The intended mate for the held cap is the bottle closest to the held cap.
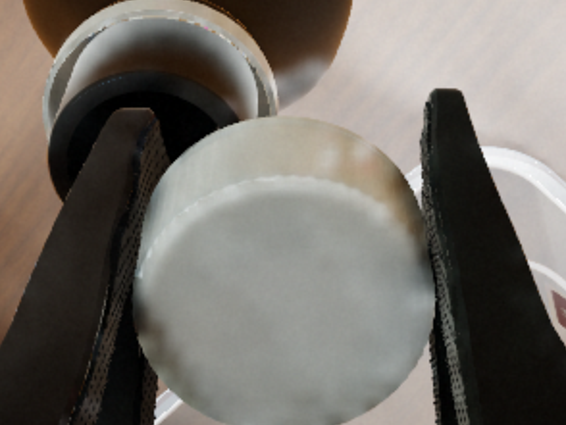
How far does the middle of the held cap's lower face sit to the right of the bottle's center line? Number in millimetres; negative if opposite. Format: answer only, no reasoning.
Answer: 16
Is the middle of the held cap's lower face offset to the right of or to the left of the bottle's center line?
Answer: right
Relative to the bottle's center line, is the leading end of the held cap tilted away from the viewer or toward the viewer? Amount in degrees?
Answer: away, 4°
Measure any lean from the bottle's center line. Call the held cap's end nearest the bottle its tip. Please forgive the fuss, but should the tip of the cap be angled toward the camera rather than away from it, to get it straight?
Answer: Yes
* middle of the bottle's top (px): (149, 165)
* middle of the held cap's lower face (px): (283, 245)
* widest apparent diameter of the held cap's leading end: 283 px
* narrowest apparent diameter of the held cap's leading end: 249 px
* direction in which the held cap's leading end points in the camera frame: [-0.02, -0.36, 0.93]
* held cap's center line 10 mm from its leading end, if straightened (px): (282, 299)
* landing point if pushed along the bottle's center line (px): (285, 169)
